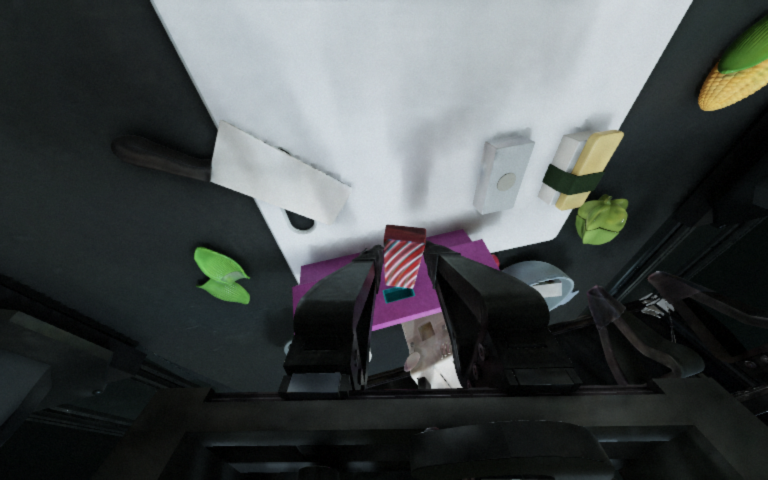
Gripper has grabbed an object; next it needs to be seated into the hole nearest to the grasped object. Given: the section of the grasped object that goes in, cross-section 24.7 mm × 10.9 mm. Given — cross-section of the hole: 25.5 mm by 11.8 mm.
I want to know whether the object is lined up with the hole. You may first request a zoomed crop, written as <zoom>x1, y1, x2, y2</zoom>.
<zoom>330, 210, 440, 320</zoom>
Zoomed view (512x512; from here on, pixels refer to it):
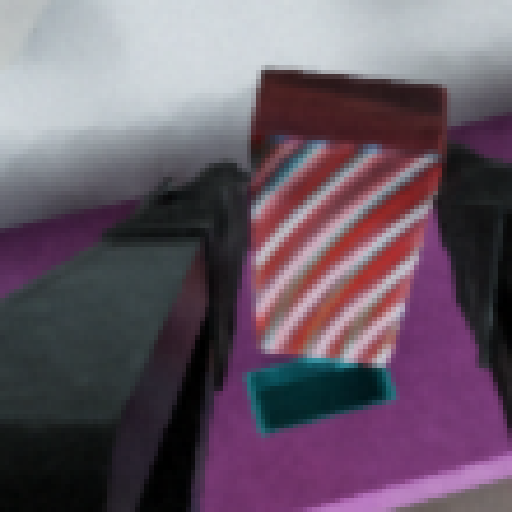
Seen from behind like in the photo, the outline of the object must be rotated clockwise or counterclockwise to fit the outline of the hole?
counterclockwise
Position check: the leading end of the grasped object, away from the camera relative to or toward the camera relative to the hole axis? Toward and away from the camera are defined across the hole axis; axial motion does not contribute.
away
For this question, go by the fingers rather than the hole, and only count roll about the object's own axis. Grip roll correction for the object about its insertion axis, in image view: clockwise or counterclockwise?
counterclockwise
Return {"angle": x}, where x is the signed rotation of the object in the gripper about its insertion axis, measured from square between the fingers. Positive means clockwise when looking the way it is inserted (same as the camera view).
{"angle": 8.8}
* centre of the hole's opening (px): (320, 386)
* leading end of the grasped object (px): (324, 331)
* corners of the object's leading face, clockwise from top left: (262, 296), (392, 312), (388, 367), (255, 350)
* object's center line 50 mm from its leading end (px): (339, 204)
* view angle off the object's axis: 21.7°
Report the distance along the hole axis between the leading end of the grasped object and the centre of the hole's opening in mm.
Can't tell exactly at this size: roughly 11 to 34 mm. A closer look would help.
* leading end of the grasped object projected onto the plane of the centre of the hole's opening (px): (322, 361)
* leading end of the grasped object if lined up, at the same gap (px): (321, 357)
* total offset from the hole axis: 5 mm
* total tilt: 1.5°
